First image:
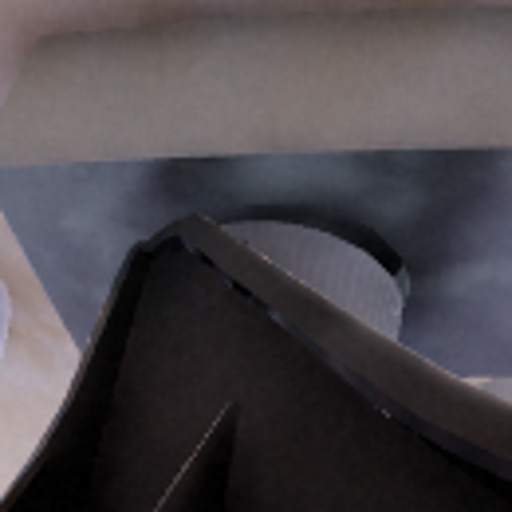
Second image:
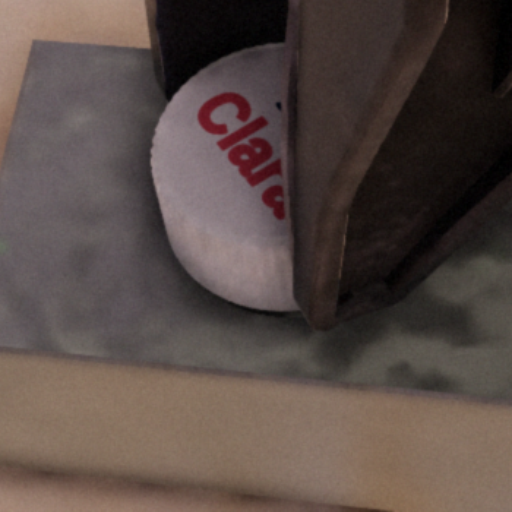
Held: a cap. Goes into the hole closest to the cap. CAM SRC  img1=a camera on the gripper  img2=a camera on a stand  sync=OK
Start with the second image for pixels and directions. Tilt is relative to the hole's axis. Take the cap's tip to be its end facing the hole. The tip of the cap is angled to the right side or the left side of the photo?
It is angled to the right side.

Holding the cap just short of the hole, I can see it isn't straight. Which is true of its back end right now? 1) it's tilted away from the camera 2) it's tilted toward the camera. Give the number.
2

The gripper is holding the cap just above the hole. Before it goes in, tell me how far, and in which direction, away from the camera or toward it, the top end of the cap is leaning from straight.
2 degrees, toward the camera

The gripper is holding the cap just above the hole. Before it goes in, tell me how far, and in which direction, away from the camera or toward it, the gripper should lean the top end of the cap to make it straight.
2 degrees, away from the camera
